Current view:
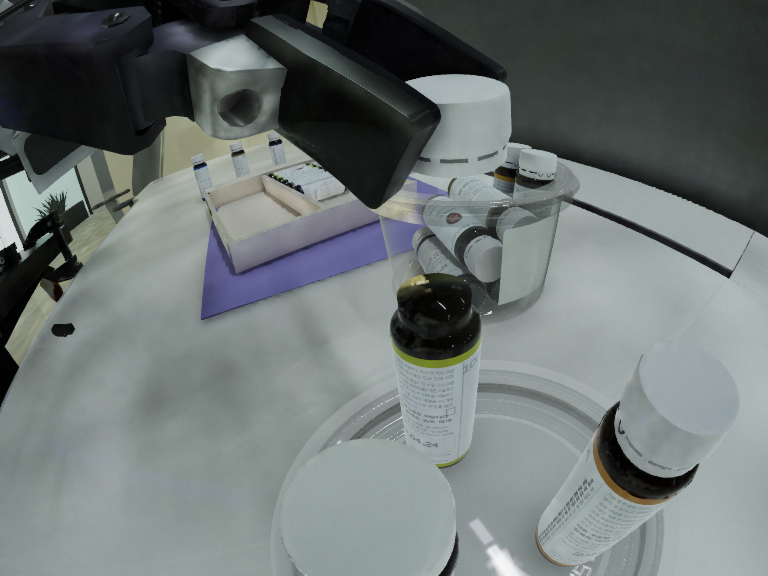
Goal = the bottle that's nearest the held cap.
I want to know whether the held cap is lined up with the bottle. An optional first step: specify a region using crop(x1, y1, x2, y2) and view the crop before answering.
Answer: crop(280, 0, 680, 400)
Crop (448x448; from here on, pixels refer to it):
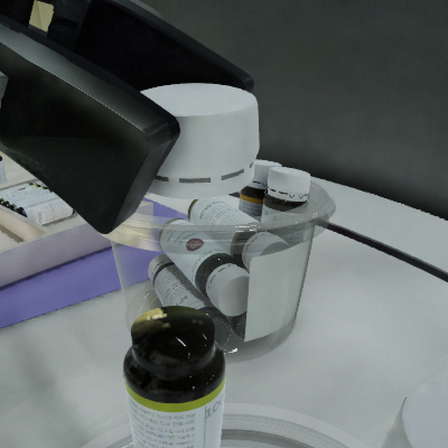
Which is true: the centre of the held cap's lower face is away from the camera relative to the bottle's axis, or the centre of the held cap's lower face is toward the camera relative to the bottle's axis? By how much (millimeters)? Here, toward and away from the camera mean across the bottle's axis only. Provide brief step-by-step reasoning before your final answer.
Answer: Leading end at (193, 171), bottle at (172, 327)
Gap along the axis ≈ 33.6 mm
Pushed straight on, it lands at (199, 332)
Its miss has a component of 5.9 px toward the camera
Scale that way ≈ 2.68 px/mm
Offset = 5.9 / 2.68 = 2.2 mm
Final answer: toward, 2.2 mm
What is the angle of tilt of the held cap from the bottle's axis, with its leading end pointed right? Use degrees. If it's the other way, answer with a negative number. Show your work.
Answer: Leading end at (193, 171)
10 mm back along its center line: (190, 116)
If it were straight, that would be at (189, 114)
The difference has a component of 0.0 px left
At about 6.15 px/mm, that's 0.0 / 6.15 = 0.0 mm
Its tail end leans asin(0.0 / 10) = 0° that way
Final answer: 0
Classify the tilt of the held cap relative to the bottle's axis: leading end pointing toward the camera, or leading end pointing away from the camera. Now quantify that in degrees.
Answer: away, 13°
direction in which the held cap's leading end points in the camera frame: [0.15, 0.68, 0.72]
